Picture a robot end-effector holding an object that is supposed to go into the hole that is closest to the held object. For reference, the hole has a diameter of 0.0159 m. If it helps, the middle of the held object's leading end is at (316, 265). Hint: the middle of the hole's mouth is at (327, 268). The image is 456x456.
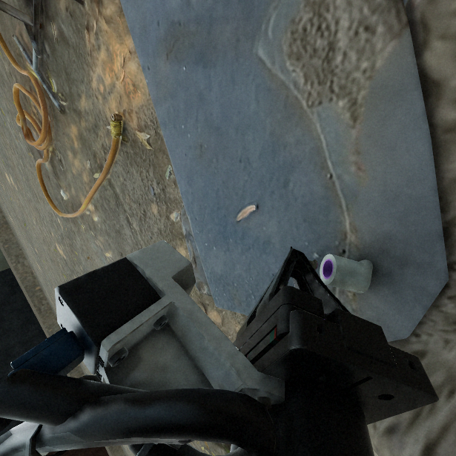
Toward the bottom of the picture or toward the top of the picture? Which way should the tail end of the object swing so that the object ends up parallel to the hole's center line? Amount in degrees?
Up, 1°
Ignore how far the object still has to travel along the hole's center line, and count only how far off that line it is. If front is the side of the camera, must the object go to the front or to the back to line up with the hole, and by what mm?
To the front, 3.4 mm.
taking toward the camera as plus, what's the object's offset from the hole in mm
-3.4 mm
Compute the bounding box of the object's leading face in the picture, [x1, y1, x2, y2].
[313, 260, 318, 271]
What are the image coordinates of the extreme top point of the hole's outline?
(329, 260)
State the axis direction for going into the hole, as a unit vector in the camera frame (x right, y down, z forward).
[0.93, 0.30, 0.19]
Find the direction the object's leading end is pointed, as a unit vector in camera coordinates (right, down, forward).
[0.94, 0.29, 0.20]
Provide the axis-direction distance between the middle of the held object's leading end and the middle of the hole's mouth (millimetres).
10.2 mm
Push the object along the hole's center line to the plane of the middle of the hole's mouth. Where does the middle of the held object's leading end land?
(325, 268)
